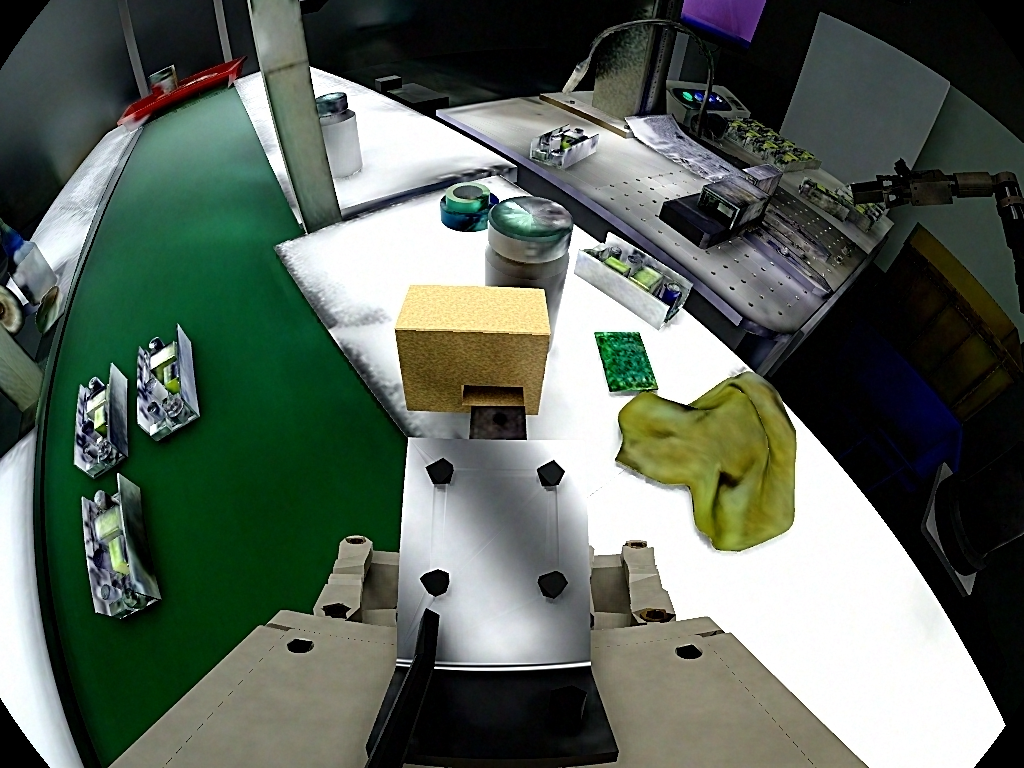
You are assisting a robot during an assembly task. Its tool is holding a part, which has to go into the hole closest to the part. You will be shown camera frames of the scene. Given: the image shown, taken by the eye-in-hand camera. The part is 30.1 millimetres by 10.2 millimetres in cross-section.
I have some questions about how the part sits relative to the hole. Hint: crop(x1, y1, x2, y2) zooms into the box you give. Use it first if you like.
crop(450, 340, 580, 470)
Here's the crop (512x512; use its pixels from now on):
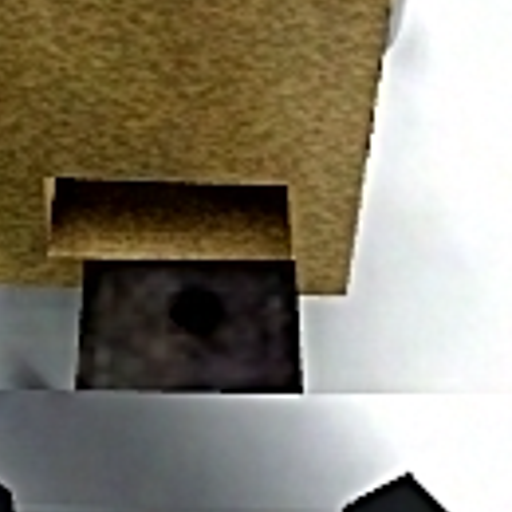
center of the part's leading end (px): (190, 284)
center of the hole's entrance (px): (171, 222)
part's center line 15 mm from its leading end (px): (189, 363)
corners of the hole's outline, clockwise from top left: (44, 177), (301, 186), (291, 264), (47, 256)
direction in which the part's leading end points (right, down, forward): [-0.02, -0.68, 0.73]
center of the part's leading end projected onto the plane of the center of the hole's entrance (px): (190, 262)
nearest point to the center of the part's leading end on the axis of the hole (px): (170, 244)
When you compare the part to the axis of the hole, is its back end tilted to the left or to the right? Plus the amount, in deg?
0 degrees
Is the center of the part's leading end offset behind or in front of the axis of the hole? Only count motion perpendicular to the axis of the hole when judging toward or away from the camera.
behind
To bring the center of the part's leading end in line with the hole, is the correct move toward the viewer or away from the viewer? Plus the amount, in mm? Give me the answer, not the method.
toward, 8 mm
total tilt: 0 degrees
